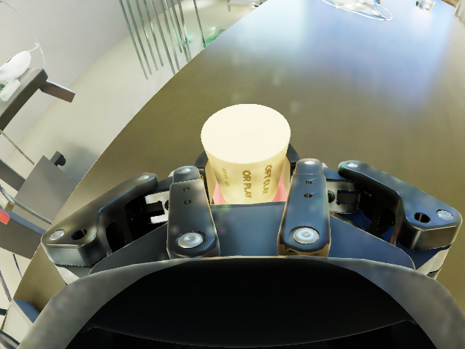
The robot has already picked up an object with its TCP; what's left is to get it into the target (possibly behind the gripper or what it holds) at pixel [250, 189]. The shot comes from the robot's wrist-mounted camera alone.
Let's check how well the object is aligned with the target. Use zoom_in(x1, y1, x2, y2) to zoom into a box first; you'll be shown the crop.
zoom_in(150, 110, 300, 260)
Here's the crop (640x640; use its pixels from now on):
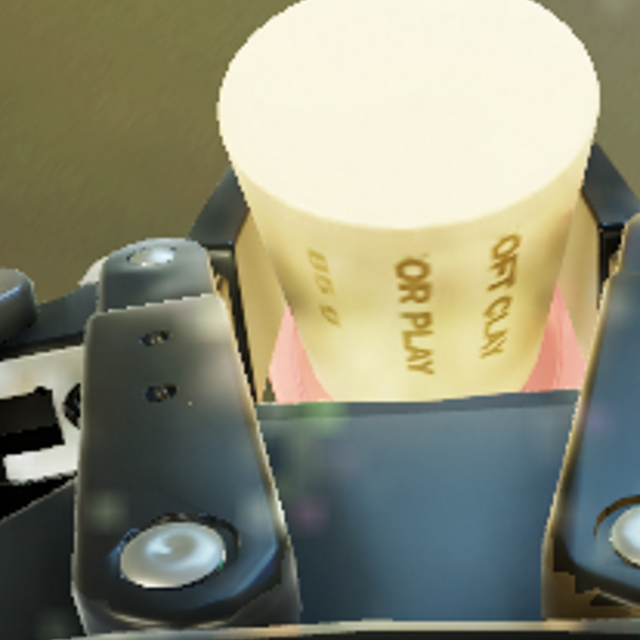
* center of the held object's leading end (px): (423, 332)
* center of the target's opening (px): (427, 340)
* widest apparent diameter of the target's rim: 271 px
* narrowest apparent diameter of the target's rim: 241 px
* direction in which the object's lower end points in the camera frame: [0.09, 0.62, 0.78]
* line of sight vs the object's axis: 35 deg
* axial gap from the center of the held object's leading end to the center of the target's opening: 8.0 mm
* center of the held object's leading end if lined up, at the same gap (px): (426, 318)
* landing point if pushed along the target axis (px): (424, 354)

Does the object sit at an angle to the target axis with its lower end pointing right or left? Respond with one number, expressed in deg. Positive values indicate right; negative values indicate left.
0

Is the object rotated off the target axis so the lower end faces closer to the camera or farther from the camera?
closer

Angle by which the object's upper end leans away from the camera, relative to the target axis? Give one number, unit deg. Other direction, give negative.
8

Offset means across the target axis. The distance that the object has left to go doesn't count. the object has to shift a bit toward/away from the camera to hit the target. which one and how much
away, 2.5 mm
